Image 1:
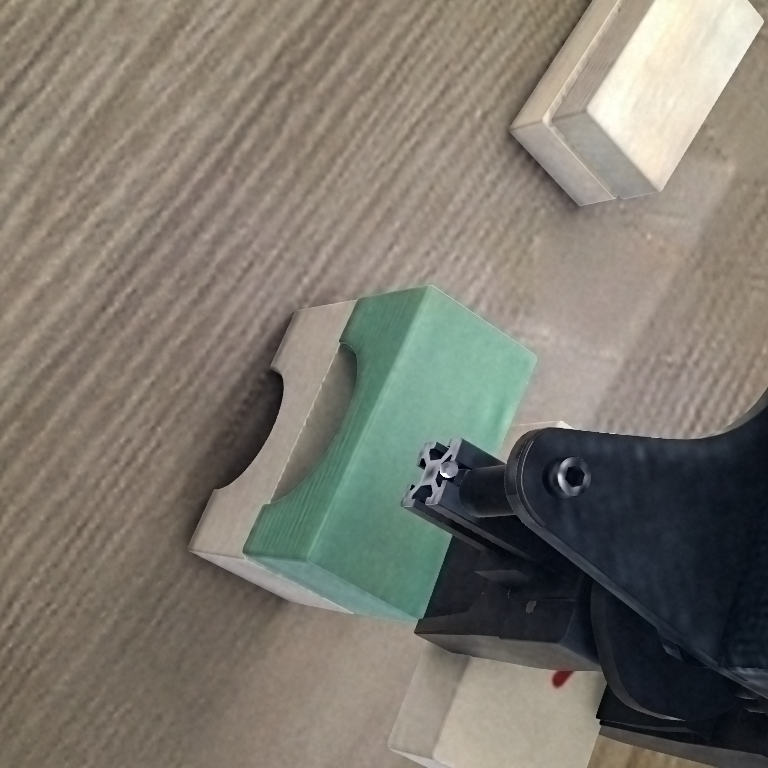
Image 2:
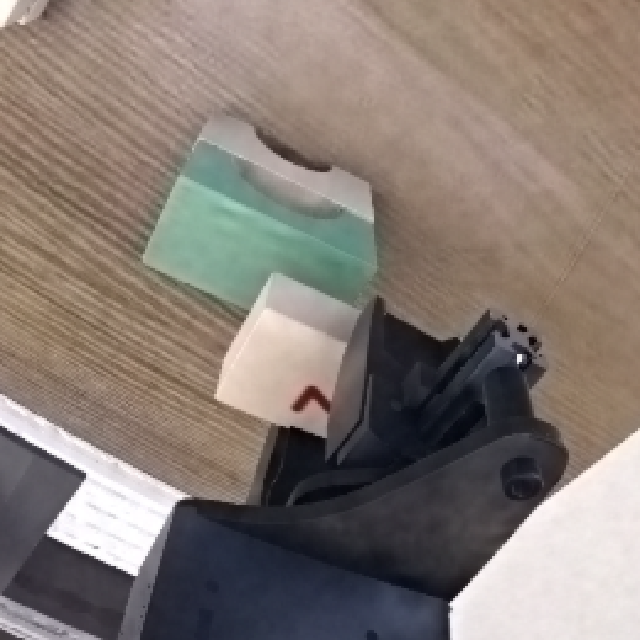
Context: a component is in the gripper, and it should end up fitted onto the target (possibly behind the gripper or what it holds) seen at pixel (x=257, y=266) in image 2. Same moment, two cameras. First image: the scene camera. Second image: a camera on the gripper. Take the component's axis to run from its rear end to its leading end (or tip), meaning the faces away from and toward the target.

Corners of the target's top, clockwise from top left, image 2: (178, 174), (379, 269), (327, 347), (138, 264)
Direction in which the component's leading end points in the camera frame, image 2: [-0.05, -0.54, 0.84]
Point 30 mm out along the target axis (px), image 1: (520, 455)

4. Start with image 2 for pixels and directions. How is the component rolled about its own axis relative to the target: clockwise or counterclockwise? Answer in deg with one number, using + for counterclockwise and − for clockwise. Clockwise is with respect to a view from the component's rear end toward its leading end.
0

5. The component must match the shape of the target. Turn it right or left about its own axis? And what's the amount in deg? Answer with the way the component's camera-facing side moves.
0°
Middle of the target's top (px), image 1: (430, 453)
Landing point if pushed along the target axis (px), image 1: (404, 595)
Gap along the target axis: 36 mm
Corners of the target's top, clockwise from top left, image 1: (431, 280), (542, 355), (428, 628), (305, 561)
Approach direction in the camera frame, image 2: [-0.10, -0.53, 0.84]

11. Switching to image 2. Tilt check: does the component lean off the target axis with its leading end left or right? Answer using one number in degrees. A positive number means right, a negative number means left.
3

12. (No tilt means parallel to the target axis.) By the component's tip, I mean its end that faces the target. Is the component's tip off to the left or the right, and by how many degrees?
The right, 3°
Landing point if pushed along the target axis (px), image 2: (355, 286)
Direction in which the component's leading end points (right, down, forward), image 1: [-0.50, 0.08, 0.86]
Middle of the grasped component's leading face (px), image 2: (361, 365)

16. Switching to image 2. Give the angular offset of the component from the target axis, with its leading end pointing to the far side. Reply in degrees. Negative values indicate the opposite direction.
-1

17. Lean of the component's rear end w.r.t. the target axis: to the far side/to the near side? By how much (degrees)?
Far side, 1°
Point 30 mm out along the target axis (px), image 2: (247, 330)
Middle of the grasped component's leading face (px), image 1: (512, 614)

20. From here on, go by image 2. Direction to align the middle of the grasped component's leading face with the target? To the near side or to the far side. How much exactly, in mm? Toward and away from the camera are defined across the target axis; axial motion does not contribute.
Near side, 5 mm

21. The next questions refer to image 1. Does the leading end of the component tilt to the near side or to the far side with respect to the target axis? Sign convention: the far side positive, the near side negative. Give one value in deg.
1

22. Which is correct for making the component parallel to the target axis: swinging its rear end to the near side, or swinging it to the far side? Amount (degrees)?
Far side, 1°
